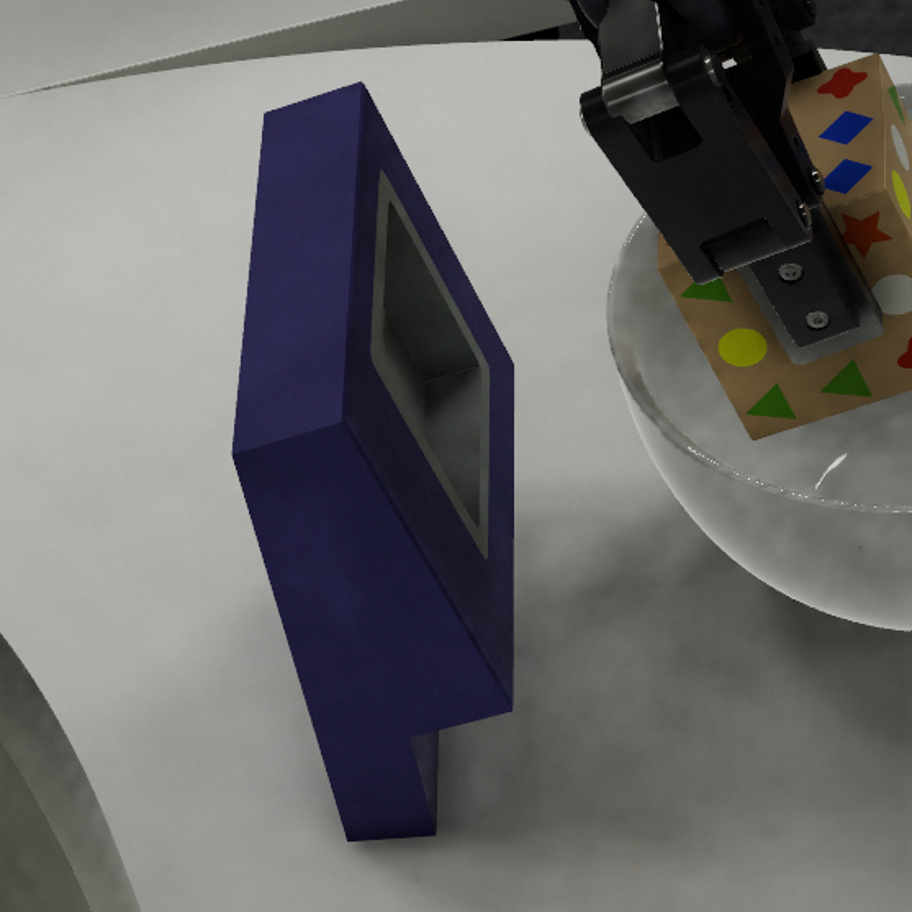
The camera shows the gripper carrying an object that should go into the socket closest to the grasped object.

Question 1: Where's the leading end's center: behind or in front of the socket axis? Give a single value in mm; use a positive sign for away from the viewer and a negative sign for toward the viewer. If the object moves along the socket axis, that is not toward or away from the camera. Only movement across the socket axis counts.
-0.4

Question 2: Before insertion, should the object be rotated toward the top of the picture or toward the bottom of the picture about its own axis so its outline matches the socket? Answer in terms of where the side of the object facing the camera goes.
down

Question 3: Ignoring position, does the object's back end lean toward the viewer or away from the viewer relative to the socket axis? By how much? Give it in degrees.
toward, 2 degrees

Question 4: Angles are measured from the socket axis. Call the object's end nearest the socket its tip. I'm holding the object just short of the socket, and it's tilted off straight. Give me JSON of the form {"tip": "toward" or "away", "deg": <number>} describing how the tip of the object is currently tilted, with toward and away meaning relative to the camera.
{"tip": "away", "deg": 2}

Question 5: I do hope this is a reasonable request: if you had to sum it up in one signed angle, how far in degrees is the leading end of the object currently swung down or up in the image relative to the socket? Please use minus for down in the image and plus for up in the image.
-2°
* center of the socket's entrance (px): (433, 363)
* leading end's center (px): (701, 285)
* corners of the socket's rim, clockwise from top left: (388, 195), (481, 366), (479, 532), (380, 360)
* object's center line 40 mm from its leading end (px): (867, 229)
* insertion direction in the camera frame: [-0.92, 0.27, 0.29]

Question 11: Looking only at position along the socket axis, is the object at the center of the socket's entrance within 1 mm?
no
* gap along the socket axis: 66.2 mm
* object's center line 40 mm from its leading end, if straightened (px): (870, 236)
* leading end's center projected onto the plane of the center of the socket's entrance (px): (433, 365)
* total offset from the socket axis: 0.6 mm
